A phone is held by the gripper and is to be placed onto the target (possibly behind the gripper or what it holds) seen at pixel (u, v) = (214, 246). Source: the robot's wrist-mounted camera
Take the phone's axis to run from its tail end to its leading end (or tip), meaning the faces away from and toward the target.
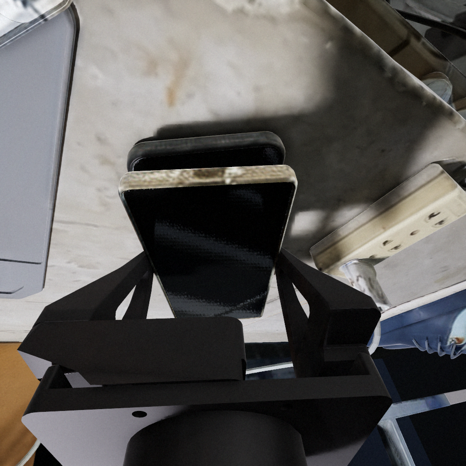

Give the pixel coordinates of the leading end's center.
[215, 263]
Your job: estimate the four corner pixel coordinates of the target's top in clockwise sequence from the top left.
[120, 155], [289, 140], [257, 289], [174, 302]
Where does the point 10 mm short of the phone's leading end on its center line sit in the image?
[216, 276]
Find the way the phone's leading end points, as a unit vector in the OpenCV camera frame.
[-0.08, -0.80, 0.59]
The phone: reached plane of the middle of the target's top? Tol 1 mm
no
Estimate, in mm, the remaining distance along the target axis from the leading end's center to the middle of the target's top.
16.6 mm
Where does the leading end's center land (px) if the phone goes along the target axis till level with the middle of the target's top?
[212, 243]
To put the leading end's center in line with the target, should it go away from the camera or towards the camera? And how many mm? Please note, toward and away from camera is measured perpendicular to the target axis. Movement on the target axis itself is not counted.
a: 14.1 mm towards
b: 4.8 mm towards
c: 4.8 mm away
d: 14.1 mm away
c
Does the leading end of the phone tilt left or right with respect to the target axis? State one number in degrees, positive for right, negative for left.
5.7
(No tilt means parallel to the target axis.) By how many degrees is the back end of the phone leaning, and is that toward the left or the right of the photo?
5.7°, toward the left.
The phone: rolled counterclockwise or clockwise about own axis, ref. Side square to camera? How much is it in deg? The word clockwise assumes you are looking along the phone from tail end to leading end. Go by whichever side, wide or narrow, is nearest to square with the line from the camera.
counterclockwise, 0.8°
